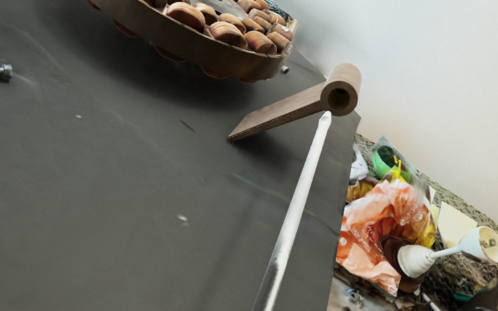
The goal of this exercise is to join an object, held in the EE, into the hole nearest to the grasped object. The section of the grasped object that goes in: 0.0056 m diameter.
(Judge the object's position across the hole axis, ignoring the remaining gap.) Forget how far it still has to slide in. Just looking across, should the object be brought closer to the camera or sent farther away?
closer
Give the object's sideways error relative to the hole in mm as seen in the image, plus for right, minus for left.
-2.6 mm
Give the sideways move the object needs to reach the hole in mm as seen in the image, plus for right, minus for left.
+2.6 mm
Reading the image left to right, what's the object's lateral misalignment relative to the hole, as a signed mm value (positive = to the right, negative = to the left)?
-2.6 mm
